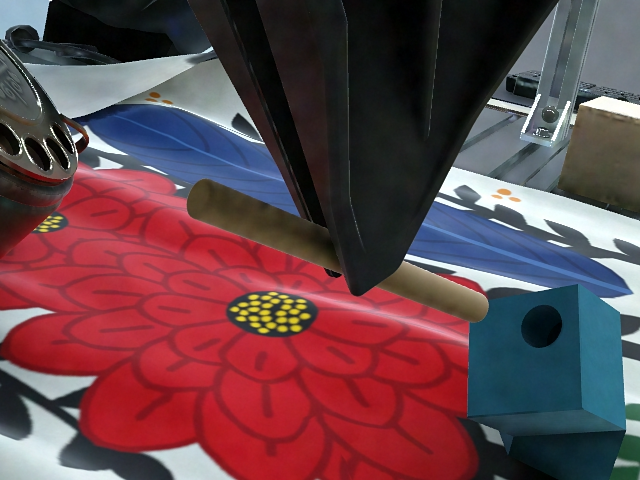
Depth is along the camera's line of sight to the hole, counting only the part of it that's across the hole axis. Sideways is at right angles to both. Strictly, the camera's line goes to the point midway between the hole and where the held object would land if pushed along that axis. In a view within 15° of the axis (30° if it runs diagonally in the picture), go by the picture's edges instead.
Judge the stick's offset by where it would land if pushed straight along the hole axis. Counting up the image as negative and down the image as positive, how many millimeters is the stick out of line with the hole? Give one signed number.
+4 mm
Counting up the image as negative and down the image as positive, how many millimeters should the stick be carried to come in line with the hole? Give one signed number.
-4 mm
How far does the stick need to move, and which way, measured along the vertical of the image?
4 mm toward the top
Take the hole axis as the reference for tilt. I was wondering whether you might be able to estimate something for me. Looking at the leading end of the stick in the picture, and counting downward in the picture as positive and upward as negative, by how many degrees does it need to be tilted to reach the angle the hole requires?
+5°
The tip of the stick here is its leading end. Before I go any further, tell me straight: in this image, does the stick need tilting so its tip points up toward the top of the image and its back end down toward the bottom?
No
